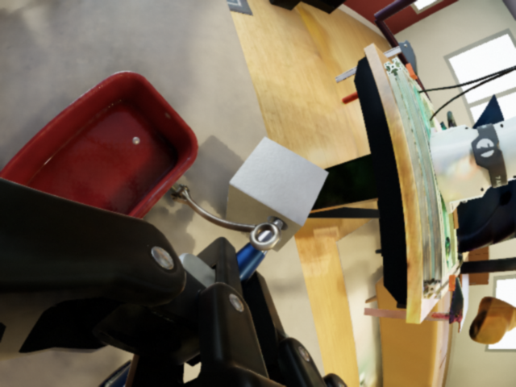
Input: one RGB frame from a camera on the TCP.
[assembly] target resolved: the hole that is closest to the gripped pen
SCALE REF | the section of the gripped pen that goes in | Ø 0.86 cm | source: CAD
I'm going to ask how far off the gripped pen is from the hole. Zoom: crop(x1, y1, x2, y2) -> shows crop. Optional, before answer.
crop(220, 170, 360, 310)
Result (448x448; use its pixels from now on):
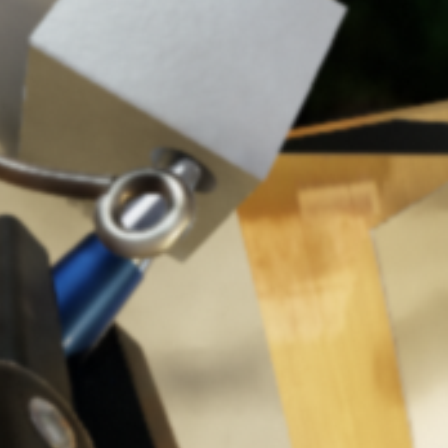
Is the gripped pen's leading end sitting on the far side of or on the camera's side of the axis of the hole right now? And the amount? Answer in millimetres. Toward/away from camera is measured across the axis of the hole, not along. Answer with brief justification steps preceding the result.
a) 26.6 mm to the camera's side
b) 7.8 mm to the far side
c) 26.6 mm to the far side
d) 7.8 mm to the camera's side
Leading end at (192, 165), hole at (183, 170)
Gap along the axis ≈ 2.4 mm
Pushed straight in, it lands at (200, 150)
Its miss has a component of 25.8 px towards the camera
Scale that way ≈ 3.3 px/mm
Offset = 25.8 / 3.3 = 7.8 mm
Final answer: d
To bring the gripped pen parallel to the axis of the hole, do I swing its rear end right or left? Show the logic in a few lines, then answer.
Leading end at (192, 165)
20 mm back along its center line: (90, 286)
If it were straight, that would be at (114, 301)
The difference has a component of 28.5 px left
At about 8.58 px/mm, that's 28.5 / 8.58 = 3.3 mm
Its rear end leans asin(3.3 / 20) = 9° that way, so its leading end points right
Final answer: Right
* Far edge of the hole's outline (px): (176, 183)
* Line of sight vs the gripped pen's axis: 68°
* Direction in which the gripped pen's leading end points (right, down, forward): [0.63, -0.67, 0.39]
